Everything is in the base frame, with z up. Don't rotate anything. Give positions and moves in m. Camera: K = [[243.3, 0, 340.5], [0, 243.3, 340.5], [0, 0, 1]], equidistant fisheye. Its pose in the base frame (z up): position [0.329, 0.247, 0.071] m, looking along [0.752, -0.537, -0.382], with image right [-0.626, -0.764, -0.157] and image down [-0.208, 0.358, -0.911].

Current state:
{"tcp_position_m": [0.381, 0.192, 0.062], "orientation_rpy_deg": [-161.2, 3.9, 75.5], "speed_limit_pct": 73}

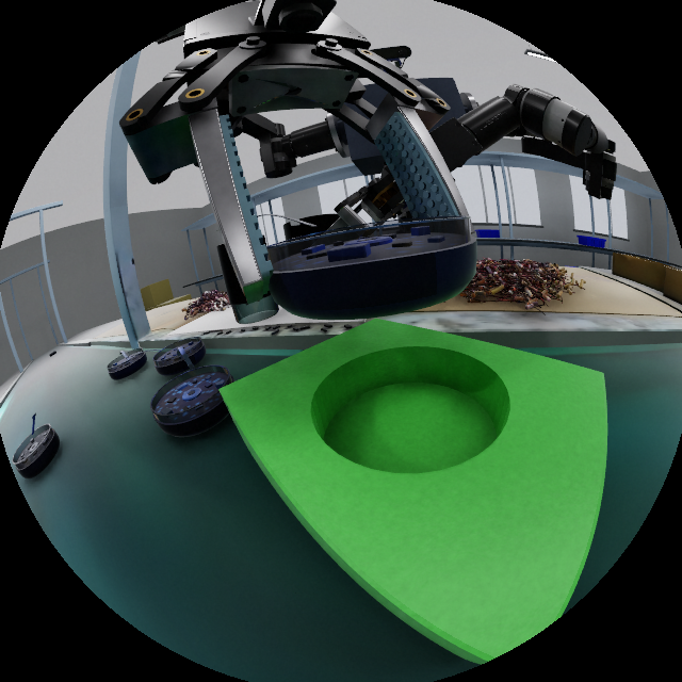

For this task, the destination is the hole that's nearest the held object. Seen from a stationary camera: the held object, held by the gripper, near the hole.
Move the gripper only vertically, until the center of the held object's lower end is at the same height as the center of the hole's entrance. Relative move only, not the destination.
[0.000, 0.000, -0.033]
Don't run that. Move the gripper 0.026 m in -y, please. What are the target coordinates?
[0.381, 0.166, 0.062]
